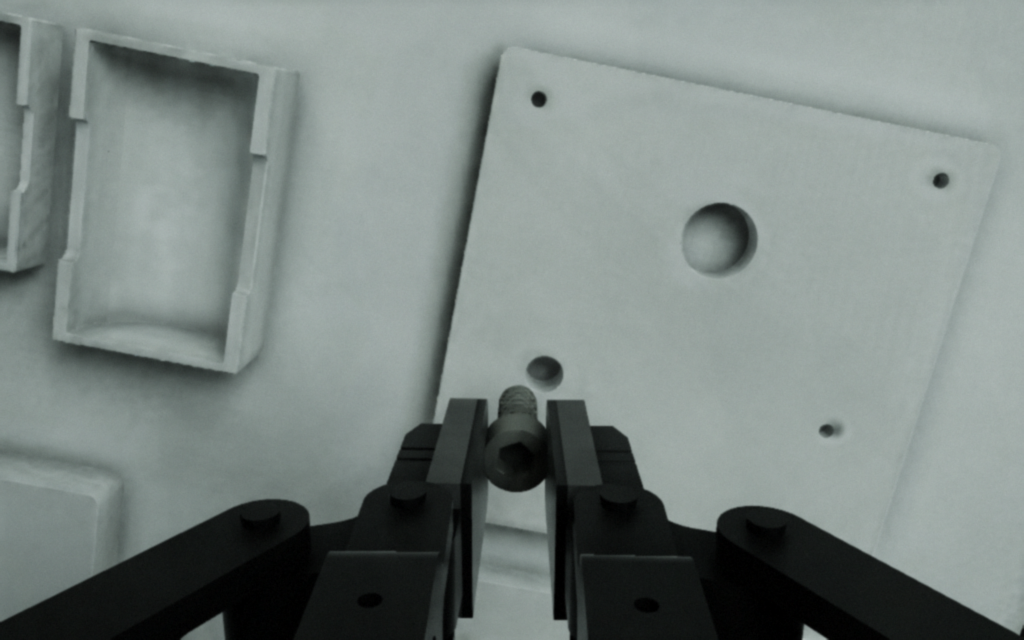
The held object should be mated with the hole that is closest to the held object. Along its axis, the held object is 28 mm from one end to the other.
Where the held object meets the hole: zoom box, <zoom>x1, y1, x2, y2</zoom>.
<zoom>420, 300, 580, 460</zoom>
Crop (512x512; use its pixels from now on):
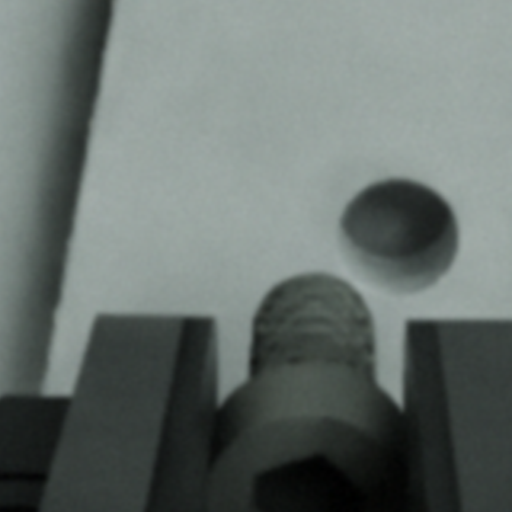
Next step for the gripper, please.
Tilt the held object's rear end 3.0 degrees toward the viewer, pivoting on its leading end. Shift the held object 0.60 cm to the right and 0.06 cm away from the viewer. Then guide it straight in.
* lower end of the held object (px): (314,330)
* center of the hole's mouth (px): (397,238)
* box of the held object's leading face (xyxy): [253, 272, 375, 386]
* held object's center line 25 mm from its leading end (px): (308,495)
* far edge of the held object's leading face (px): (317,387)
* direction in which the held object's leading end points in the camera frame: [0.02, -0.28, 0.96]
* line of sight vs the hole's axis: 16.8 degrees
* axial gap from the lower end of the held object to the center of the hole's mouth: 2.13 cm
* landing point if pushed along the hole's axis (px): (314,235)
